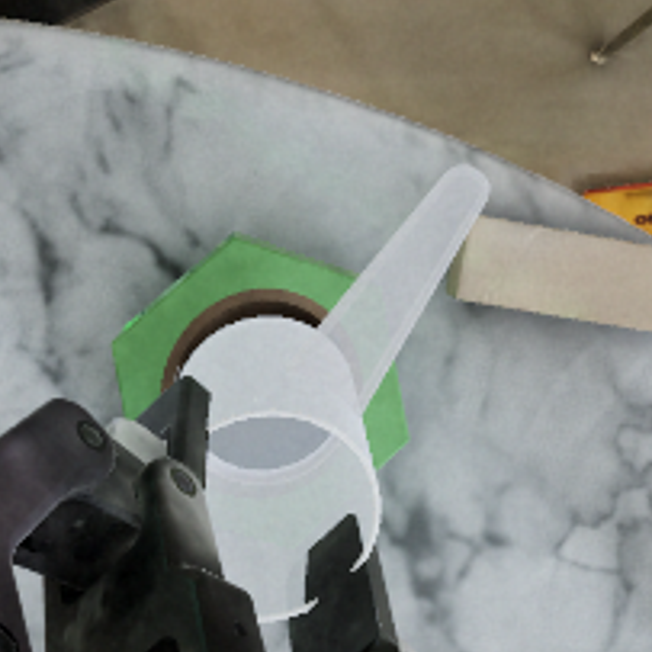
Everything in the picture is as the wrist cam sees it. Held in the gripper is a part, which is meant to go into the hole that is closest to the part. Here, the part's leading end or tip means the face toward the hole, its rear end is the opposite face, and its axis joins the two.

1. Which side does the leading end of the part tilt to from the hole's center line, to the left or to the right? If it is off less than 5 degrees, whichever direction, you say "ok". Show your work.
Leading end at [265, 398]
30 mm back along its center line: [266, 466]
If it were straight, that would be at [269, 429]
The difference has a component of 2.5 px to the left
At about 4.63 px/mm, that's 2.5 / 4.63 = 0.5 mm
Its rear end leans asin(0.5 / 30) = 1° that way, so its leading end points to the right
Answer: ok
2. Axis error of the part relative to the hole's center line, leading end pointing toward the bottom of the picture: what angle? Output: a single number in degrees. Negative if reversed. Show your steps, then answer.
Leading end at [265, 398]
30 mm back along its center line: [266, 466]
If it were straight, that would be at [269, 429]
The difference has a component of 38.9 px toward the bottom of the picture
At about 4.68 px/mm, that's 38.9 / 4.68 = 8.3 mm
Its rear end leans asin(8.3 / 30) = 16° that way, so its leading end points toward the top of the picture
Answer: -16
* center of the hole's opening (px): [262, 392]
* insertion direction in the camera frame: [-0.12, 0.05, 0.99]
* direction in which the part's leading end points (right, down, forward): [-0.09, -0.23, 0.97]
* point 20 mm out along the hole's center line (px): [264, 411]
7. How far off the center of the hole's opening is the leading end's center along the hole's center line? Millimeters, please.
Hard to tell from nearly end-on: probably 0 to 22 mm. A look from the side would help.
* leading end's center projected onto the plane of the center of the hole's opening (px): [264, 391]
